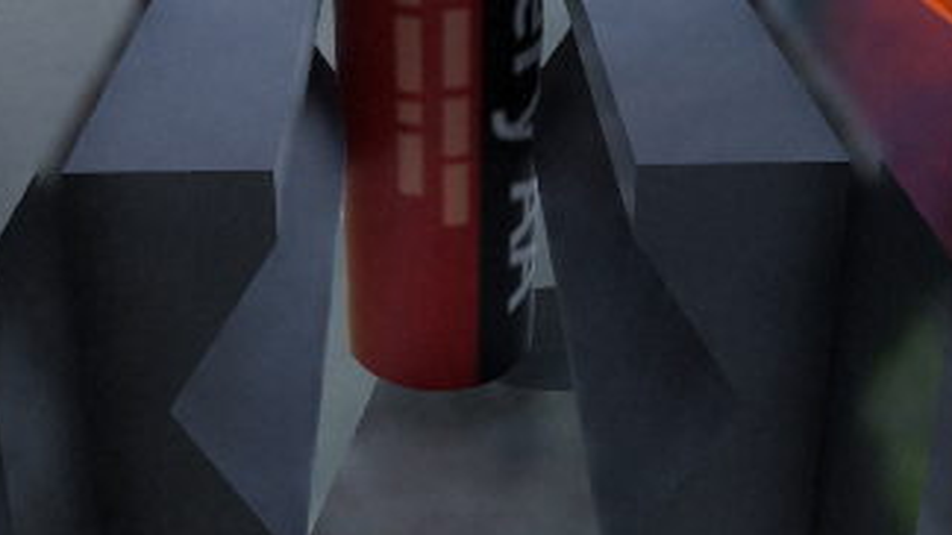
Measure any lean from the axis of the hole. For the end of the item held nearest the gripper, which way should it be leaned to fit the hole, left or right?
left
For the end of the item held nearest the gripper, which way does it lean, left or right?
right
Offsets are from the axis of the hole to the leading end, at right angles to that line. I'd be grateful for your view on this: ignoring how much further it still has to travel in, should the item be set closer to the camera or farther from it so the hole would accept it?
farther
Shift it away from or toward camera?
Away
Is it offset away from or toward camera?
Toward
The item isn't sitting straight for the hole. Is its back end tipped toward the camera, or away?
Toward
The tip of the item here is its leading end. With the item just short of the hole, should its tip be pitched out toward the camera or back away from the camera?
Out toward the camera
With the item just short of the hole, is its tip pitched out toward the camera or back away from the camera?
Back away from the camera
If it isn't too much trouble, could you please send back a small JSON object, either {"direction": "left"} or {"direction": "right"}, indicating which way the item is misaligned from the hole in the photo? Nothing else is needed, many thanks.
{"direction": "left"}
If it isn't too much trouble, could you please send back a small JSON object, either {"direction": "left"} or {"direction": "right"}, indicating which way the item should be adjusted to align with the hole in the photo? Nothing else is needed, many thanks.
{"direction": "right"}
